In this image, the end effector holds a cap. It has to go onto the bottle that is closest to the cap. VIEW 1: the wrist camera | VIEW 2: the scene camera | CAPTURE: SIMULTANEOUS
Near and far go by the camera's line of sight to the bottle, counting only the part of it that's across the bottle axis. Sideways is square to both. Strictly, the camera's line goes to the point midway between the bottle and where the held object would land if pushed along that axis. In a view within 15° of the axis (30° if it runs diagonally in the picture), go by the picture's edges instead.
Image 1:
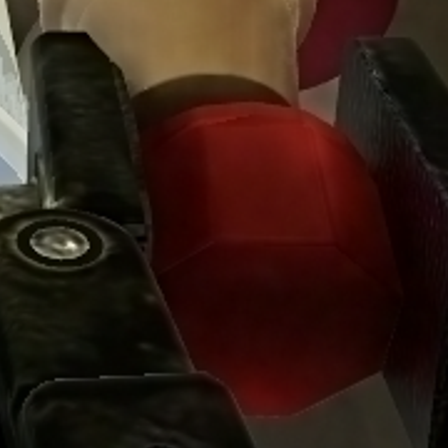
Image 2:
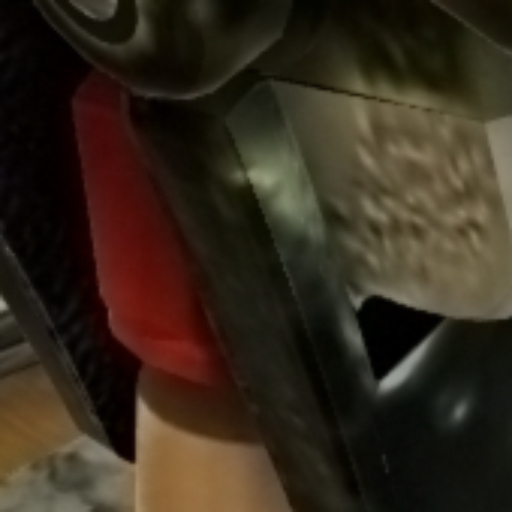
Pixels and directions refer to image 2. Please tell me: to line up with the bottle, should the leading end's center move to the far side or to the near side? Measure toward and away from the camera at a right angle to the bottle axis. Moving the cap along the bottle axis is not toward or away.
near side

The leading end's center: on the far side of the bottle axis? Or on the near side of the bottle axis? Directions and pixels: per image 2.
far side

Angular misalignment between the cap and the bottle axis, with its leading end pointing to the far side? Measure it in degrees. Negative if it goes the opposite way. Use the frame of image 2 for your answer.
-1
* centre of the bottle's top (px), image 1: [200, 147]
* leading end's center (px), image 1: [232, 196]
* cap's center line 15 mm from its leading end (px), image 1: [255, 336]
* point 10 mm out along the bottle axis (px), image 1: [215, 234]
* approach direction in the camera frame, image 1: [-0.03, -0.64, 0.77]
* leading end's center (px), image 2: [297, 301]
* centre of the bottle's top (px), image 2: [282, 368]
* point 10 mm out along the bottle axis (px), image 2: [268, 206]
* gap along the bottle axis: 2 mm
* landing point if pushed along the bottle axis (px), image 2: [299, 329]
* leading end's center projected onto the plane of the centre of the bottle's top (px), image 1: [230, 180]

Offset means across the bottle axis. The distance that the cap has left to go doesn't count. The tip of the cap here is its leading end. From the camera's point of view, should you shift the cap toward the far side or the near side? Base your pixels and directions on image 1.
The near side

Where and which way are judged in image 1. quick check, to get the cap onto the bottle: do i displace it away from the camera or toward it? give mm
toward the camera, 5 mm

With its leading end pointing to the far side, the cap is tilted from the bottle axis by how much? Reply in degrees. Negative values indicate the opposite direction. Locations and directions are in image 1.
-1
